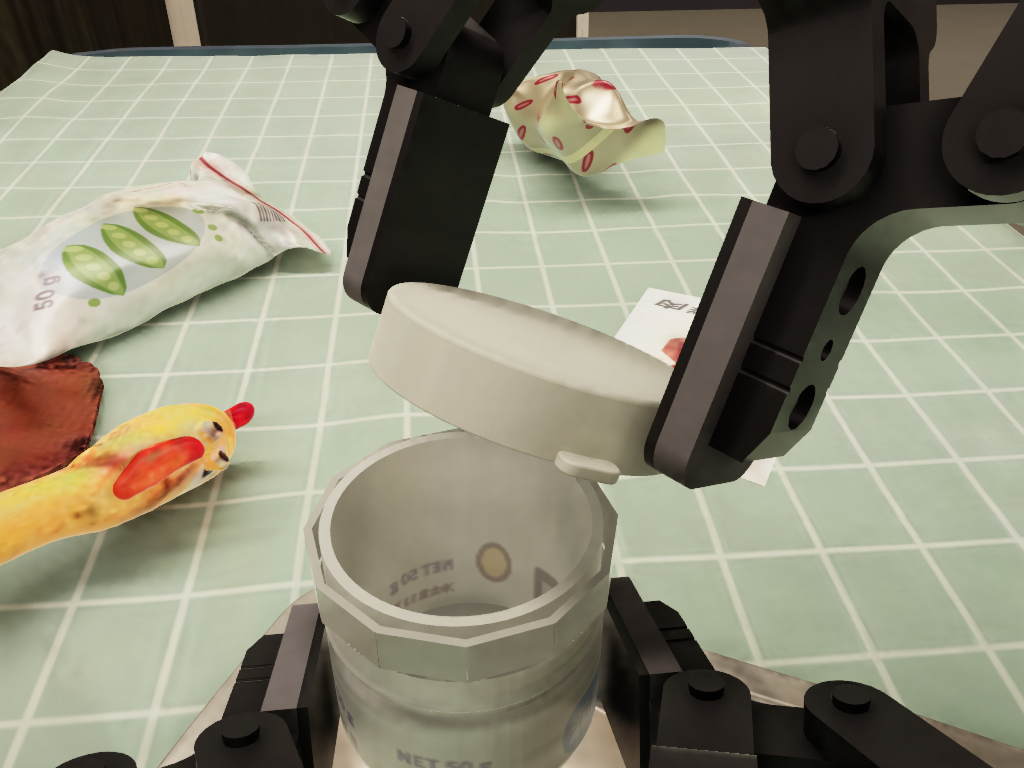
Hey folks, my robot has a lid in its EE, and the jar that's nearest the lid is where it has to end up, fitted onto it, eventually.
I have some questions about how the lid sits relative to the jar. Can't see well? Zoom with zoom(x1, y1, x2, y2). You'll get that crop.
zoom(150, 138, 780, 768)
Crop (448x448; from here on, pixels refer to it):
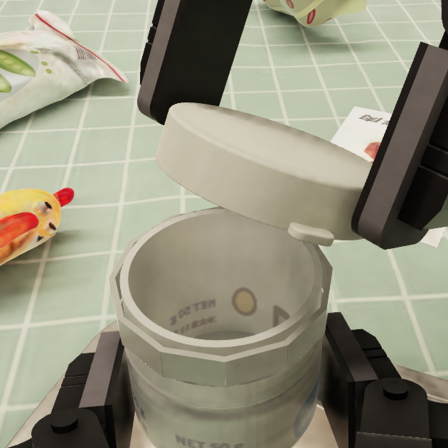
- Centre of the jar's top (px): (222, 267)
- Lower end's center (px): (269, 191)
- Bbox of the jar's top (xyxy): [119, 207, 323, 346]
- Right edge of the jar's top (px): (323, 267)
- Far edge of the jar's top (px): (224, 206)
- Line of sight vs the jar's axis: 47 deg
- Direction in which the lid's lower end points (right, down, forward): [-0.32, 0.92, 0.24]
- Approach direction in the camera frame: [-0.01, 0.82, 0.57]
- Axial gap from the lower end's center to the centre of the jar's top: 1.39 cm
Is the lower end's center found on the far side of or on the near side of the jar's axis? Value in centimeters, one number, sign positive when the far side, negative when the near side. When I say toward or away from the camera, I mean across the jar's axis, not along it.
1.02
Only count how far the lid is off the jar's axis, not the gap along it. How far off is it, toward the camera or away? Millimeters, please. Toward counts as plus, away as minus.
-10.2 mm
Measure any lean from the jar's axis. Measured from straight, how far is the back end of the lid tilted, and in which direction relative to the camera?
20°, away from the camera
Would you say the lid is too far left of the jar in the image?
No
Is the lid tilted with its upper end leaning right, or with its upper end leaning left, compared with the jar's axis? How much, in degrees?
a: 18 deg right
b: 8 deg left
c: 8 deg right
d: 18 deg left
a
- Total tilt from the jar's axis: 27 deg
